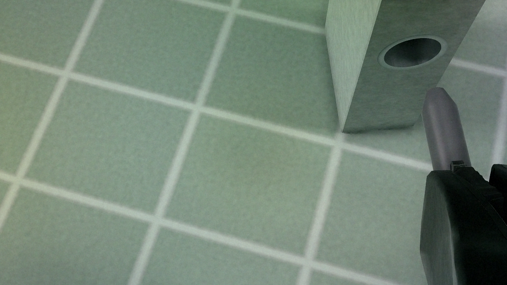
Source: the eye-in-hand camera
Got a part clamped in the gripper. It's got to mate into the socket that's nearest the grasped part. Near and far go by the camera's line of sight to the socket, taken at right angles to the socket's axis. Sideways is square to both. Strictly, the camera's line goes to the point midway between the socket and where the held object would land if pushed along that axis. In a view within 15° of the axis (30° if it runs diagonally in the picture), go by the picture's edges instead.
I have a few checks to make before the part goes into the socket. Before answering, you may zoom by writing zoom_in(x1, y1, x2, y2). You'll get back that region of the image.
zoom_in(307, 0, 507, 200)
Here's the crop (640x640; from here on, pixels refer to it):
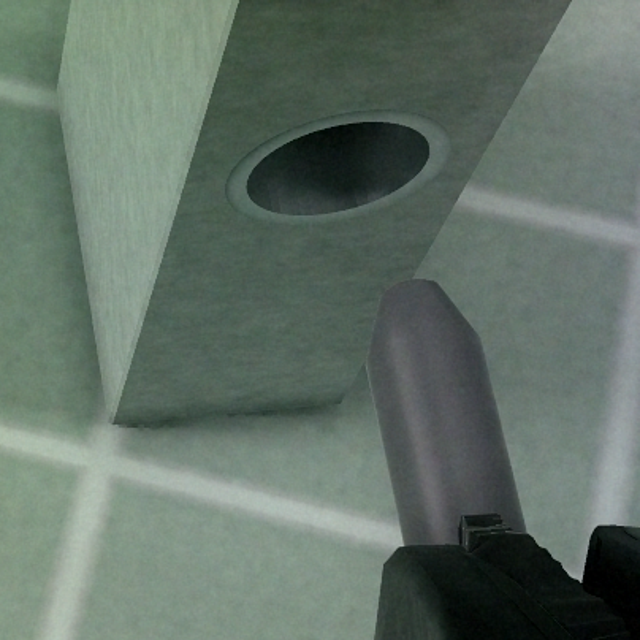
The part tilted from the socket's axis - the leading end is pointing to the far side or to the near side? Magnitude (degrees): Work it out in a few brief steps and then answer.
Leading end at (408, 289)
10 mm back along its center line: (437, 418)
If it were straight, that would be at (438, 417)
The difference has a component of 0.6 px to the far side
At about 4.93 px/mm, that's 0.6 / 4.93 = 0.1 mm
Its back end leans asin(0.1 / 10) = 1° that way, so its leading end points to the near side
Final answer: near side, 1°
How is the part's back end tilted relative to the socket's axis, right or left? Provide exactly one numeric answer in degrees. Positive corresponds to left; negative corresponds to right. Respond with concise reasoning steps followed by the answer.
Leading end at (408, 289)
10 mm back along its center line: (437, 418)
If it were straight, that would be at (438, 417)
The difference has a component of 0.5 px left
At about 15.05 px/mm, that's 0.5 / 15.05 = 0.0 mm
Its back end leans asin(0.0 / 10) = 0° that way
Final answer: 0
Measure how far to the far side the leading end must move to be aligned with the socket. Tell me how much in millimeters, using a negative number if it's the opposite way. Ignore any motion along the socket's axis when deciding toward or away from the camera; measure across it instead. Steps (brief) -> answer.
Leading end at (408, 289), socket at (337, 170)
Gap along the axis ≈ 12.6 mm
Pushed straight in, it lands at (374, 138)
Its miss has a component of 22.1 px to the near side
Scale that way ≈ 6.27 px/mm
Offset = 22.1 / 6.27 = 3.5 mm
Final answer: 3.5
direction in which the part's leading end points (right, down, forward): [-0.09, -0.93, 0.36]
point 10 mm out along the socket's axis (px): (362, 287)
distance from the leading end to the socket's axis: 4.7 mm
